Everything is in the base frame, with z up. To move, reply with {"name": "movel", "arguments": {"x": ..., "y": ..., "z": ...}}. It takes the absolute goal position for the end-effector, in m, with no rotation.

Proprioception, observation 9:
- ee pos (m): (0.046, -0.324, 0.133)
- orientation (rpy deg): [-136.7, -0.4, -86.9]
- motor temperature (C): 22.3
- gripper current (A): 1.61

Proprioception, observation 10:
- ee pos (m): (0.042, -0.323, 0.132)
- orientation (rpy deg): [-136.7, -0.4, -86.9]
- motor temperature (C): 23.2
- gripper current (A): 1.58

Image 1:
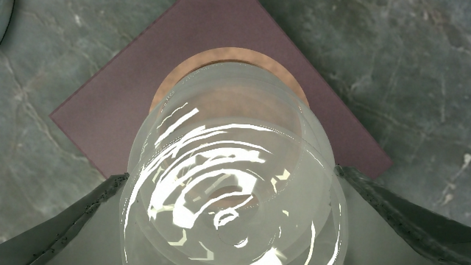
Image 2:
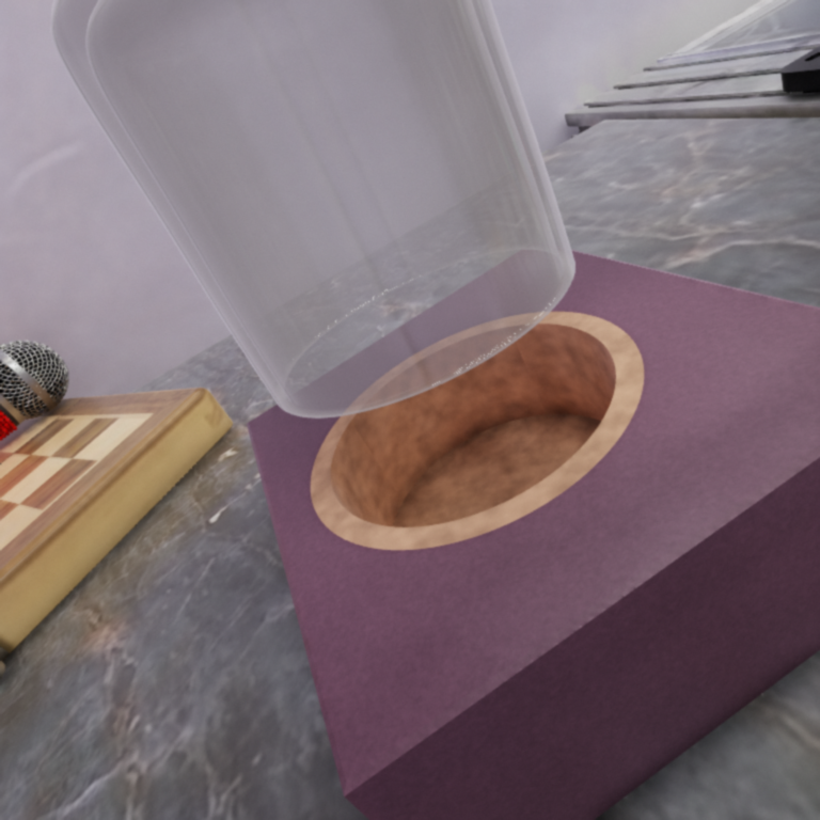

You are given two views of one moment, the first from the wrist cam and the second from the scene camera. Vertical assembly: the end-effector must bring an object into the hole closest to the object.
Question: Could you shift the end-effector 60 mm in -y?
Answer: {"name": "movel", "arguments": {"x": 0.042, "y": -0.383, "z": 0.132}}
